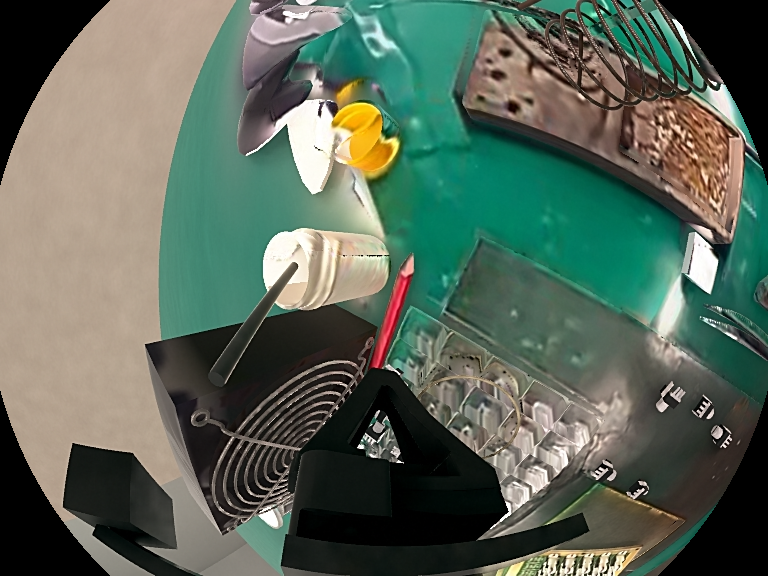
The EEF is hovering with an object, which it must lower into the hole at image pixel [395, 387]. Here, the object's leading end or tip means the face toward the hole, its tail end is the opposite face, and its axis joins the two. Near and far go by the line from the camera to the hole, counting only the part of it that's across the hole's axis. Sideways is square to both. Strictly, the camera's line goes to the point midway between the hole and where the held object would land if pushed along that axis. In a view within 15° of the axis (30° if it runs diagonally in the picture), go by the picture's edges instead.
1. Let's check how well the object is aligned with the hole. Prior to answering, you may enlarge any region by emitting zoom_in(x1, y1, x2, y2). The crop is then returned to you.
zoom_in(320, 320, 460, 460)
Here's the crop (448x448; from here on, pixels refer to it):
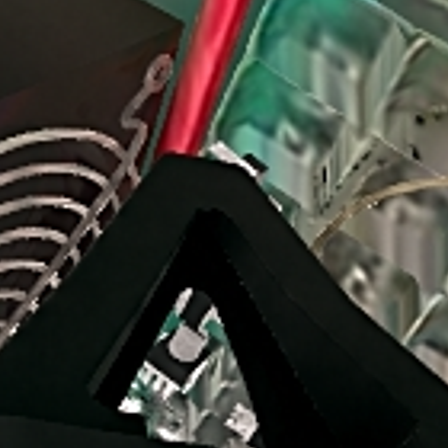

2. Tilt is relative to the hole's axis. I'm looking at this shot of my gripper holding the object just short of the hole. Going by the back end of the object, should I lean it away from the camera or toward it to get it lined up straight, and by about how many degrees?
Toward the camera, 7°

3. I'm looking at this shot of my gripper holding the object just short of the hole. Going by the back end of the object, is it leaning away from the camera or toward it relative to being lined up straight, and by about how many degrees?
Away from the camera, 7°

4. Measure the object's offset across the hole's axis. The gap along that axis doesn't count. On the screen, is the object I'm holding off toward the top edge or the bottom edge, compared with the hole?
top

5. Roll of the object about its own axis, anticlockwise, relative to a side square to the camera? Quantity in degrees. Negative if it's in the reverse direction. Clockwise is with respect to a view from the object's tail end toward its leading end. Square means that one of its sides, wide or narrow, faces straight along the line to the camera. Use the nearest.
23

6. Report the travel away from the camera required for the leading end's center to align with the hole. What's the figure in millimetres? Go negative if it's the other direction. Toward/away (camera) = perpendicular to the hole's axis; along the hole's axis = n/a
9.4

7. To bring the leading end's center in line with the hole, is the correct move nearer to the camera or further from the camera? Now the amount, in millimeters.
9.4 mm further

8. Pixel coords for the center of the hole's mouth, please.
[242, 215]

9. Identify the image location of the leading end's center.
[249, 179]

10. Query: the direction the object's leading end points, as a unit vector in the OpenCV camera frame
[0.62, -0.13, 0.77]

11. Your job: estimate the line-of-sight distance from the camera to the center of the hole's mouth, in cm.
16.2 cm

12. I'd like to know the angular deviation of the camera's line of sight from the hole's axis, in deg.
39

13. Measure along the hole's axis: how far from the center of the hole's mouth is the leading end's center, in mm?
3.8 mm

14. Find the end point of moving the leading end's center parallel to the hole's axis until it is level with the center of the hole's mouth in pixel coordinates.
[259, 171]

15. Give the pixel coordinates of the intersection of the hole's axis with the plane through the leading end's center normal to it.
[232, 224]

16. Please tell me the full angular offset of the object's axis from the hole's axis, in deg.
8
